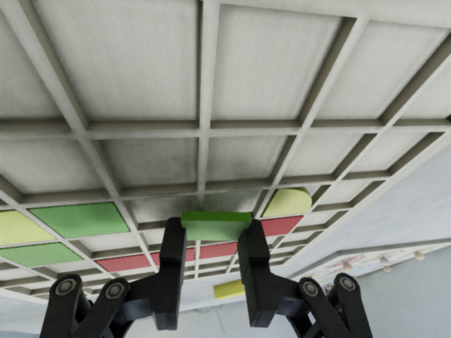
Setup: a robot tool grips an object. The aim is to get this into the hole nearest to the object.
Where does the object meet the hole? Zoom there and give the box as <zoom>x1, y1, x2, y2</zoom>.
<zoom>80, 118, 300, 338</zoom>
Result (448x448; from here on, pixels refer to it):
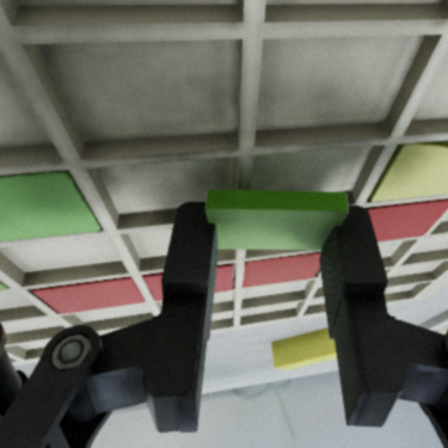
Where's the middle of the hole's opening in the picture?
(311, 183)
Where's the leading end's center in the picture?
(274, 214)
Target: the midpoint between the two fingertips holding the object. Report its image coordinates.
(272, 243)
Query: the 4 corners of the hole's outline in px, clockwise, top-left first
(253, 155), (386, 144), (355, 204), (248, 215)
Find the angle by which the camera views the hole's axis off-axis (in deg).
63.5°
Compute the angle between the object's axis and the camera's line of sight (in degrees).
70.8°
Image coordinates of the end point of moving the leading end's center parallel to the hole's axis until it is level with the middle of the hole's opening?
(270, 188)
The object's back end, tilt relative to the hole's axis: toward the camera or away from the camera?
away
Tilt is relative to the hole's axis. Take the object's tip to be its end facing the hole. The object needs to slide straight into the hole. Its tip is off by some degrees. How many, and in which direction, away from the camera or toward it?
3.5 degrees, toward the camera.
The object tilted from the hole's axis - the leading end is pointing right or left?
right
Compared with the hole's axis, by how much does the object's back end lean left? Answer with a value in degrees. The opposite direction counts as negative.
8.9
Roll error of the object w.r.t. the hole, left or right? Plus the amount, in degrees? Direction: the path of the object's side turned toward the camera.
left, 2.0°
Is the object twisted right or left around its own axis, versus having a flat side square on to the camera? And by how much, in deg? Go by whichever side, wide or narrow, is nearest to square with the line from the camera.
right, 2.8°
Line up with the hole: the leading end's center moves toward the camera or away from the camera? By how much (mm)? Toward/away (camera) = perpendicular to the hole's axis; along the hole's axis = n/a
away, 1 mm
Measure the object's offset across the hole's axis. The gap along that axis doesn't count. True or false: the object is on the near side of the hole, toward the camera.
True
